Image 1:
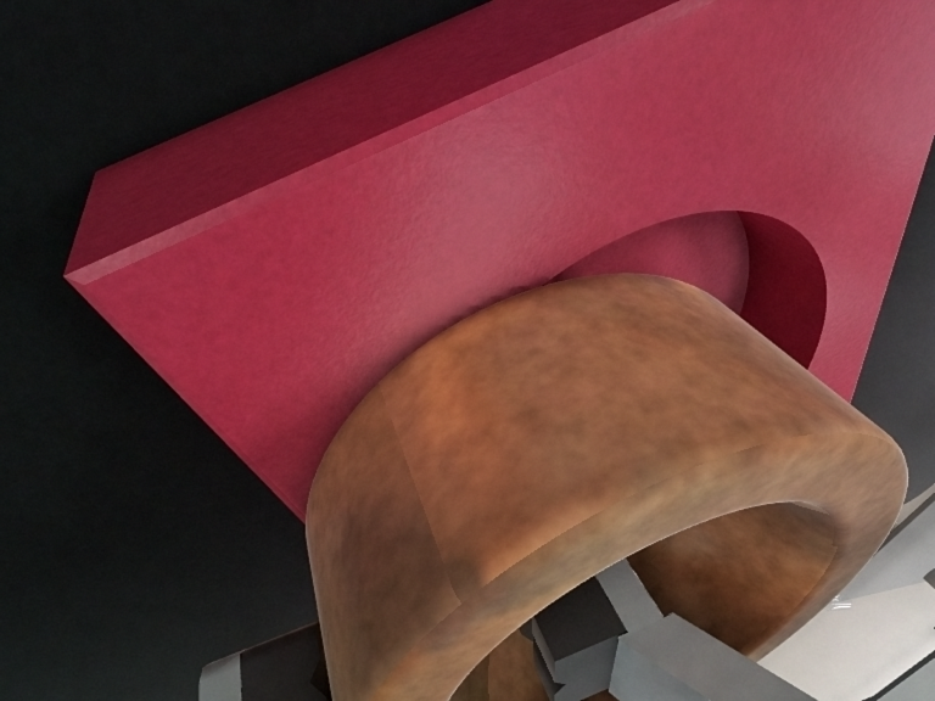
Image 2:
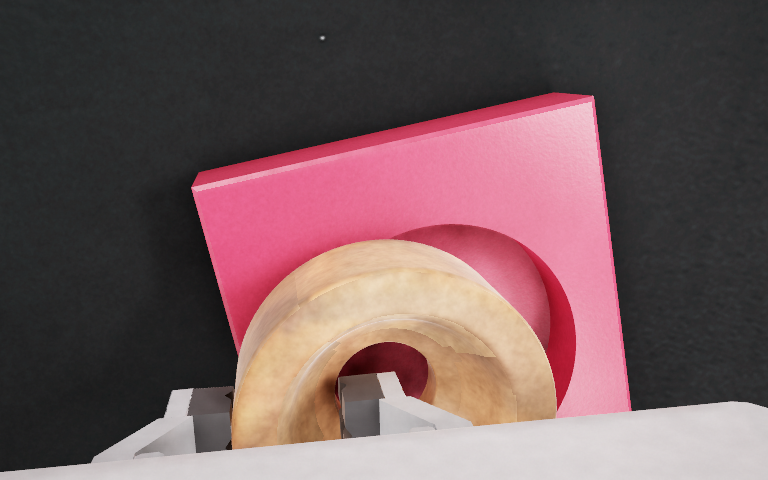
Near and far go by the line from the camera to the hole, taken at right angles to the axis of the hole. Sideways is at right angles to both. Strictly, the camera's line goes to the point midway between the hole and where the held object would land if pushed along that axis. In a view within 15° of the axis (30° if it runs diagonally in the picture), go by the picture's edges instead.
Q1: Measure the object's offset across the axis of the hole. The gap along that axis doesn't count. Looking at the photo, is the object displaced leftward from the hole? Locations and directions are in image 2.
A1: Yes
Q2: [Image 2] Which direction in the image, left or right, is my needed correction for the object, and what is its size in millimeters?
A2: Right, 17.5 mm
